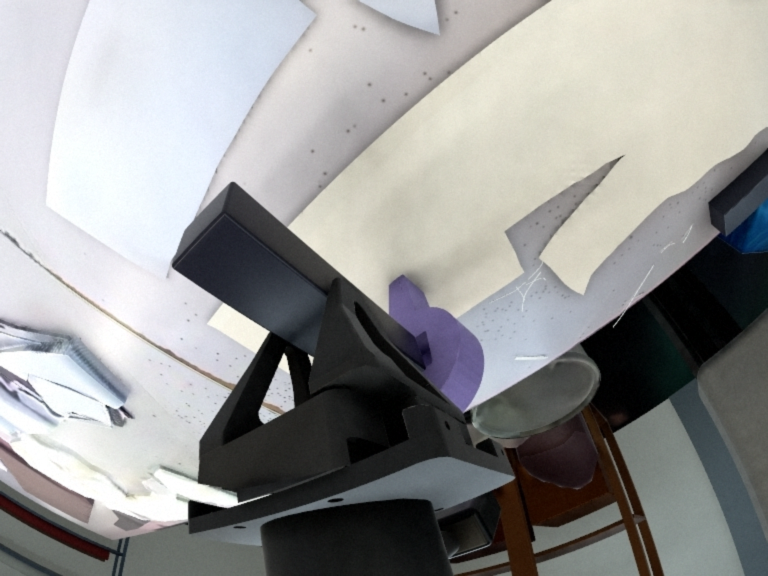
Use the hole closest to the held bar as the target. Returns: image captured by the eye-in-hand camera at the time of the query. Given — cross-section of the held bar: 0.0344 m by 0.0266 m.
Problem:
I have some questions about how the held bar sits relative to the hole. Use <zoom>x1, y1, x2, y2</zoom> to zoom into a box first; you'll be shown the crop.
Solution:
<zoom>210, 250, 470, 510</zoom>
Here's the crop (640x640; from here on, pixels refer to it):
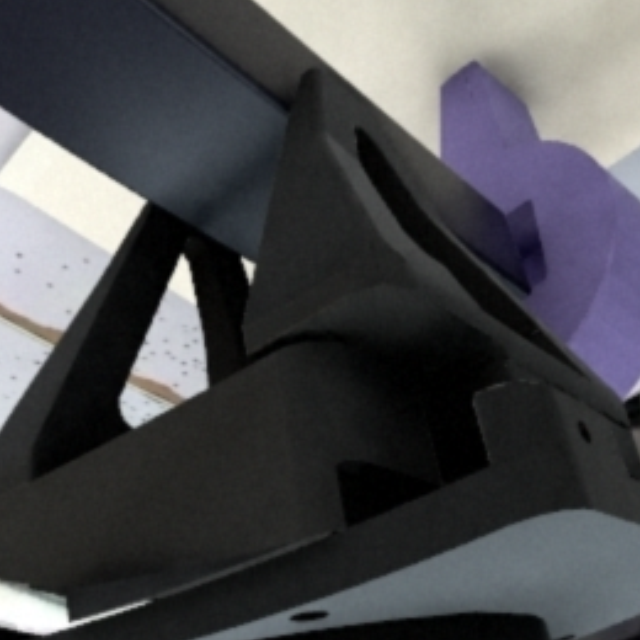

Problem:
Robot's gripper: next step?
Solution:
Tilt the held bar's rear end 12.5° away from the camera, pivoting on its leading end. Turn it 3.1° clockwise, as seen from its rear end. Move the held bar 6.4 mm up in the image and 3.9 mm away from the camera. Then push it straight in.

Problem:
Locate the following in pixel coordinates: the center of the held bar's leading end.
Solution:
(463, 285)

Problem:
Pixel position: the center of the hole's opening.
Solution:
(486, 270)

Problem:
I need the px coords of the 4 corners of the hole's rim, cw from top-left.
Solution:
(432, 264), (531, 197), (548, 277), (439, 344)

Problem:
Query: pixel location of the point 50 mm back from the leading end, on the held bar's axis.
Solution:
(340, 200)

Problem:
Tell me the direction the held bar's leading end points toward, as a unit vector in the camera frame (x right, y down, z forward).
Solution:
[0.56, 0.51, 0.65]

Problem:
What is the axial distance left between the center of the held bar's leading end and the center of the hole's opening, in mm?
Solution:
6.5 mm

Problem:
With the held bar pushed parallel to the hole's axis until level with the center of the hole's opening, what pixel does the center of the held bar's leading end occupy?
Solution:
(480, 296)

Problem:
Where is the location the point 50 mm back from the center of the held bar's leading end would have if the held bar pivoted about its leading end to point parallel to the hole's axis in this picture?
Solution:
(316, 186)
